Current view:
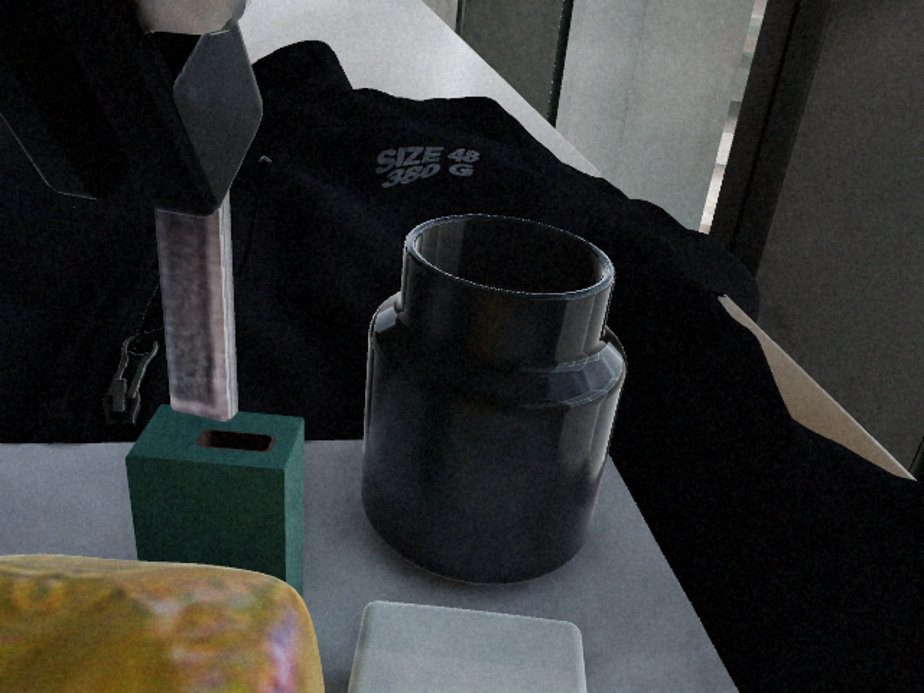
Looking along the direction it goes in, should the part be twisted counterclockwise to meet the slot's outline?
Yes.
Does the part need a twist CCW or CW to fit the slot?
It needs an 11° twist CCW.
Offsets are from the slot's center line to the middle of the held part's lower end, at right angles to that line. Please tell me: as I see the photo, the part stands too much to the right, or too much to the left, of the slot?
Too much to the left
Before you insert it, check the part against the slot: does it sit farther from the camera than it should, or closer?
Closer
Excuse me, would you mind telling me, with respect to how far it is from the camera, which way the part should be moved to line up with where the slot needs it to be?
Farther from the camera
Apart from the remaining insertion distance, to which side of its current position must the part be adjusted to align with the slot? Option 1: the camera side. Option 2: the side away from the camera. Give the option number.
2
